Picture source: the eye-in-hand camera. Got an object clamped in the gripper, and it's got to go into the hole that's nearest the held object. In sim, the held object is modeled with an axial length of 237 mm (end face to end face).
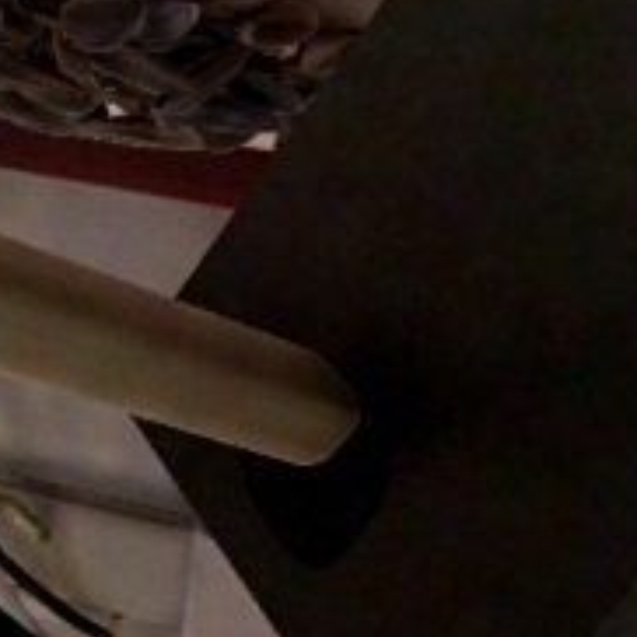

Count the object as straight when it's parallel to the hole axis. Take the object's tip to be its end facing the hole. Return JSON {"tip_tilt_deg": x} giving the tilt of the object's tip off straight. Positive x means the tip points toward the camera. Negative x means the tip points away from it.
{"tip_tilt_deg": -21}
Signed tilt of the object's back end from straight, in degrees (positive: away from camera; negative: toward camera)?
-21°
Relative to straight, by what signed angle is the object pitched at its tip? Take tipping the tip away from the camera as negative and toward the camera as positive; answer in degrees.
-21°
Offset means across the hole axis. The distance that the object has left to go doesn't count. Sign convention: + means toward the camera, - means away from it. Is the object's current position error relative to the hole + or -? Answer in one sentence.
The error is +.
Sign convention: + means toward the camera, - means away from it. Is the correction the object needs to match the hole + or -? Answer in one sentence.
The correction is -.
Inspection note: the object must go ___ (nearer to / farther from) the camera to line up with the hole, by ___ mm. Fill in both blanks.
Farther from, 1.3 mm
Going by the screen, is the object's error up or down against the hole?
The error is up on the screen.
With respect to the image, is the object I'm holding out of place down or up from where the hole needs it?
up
